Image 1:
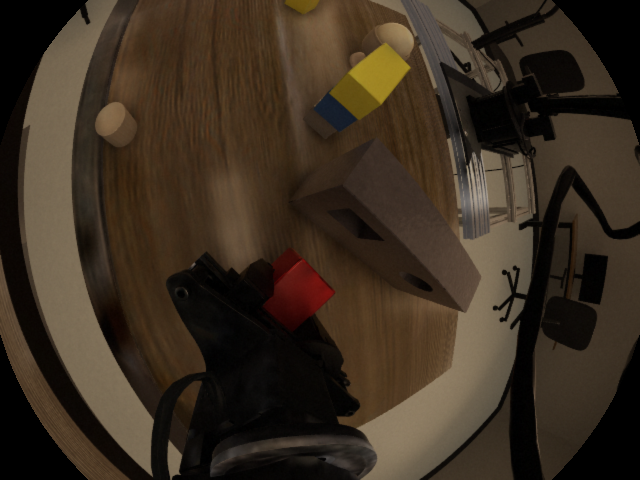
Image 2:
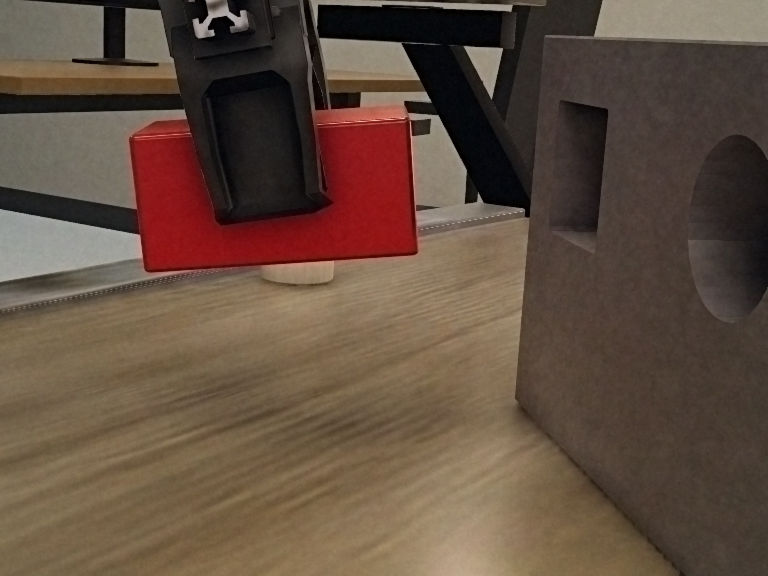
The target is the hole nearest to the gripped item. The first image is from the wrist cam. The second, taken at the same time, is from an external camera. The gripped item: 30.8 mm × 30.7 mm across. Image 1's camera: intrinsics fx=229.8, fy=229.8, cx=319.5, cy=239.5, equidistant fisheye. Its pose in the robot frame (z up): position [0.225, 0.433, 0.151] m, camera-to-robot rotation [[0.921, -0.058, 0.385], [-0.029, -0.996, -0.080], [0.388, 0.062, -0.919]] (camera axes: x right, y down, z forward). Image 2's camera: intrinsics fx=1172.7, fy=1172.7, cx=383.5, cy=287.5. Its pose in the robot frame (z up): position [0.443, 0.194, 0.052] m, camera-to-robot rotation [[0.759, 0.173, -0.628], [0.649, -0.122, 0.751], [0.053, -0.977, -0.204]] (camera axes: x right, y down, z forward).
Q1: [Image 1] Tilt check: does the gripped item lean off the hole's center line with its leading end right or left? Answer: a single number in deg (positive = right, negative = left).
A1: 13
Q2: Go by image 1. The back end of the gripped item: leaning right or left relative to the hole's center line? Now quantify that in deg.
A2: left, 13°
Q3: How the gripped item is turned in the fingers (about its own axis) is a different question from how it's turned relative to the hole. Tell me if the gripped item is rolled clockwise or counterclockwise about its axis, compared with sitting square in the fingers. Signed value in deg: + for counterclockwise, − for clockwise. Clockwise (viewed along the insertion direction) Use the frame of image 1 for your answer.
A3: -5
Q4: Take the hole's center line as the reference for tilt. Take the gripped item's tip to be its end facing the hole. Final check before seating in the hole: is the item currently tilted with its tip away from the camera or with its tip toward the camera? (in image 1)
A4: It is tilted with its tip 2° toward the camera.
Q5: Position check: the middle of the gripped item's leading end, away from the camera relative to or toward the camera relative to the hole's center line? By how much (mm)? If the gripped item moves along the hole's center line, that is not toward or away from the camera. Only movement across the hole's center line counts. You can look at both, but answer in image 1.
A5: 0 mm
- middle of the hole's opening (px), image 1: (354, 225)
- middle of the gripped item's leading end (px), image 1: (312, 268)
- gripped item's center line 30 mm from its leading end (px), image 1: (277, 301)
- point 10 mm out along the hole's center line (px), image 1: (345, 237)
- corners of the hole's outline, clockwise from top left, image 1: (325, 210), (349, 208), (385, 241), (357, 238)
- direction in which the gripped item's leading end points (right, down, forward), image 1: [0.72, -0.68, 0.13]
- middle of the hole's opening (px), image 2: (576, 173)
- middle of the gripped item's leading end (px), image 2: (412, 176)
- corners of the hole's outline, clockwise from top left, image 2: (559, 99), (608, 109), (595, 254), (548, 230)
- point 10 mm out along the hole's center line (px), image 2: (535, 172)
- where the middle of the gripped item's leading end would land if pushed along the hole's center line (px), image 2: (566, 181)
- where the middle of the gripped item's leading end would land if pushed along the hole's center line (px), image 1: (344, 219)
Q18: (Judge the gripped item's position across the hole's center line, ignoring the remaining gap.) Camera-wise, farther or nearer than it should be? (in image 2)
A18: Farther
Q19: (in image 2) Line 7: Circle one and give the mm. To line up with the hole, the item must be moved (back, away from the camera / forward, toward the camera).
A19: Forward, toward the camera, 7 mm
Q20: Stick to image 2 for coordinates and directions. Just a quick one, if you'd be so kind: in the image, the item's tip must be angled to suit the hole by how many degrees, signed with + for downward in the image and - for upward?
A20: +6°
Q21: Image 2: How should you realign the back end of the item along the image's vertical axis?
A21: Tilt it up
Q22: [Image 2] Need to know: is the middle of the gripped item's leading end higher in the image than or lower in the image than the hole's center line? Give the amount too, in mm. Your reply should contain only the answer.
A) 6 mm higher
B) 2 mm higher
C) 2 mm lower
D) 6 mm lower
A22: C
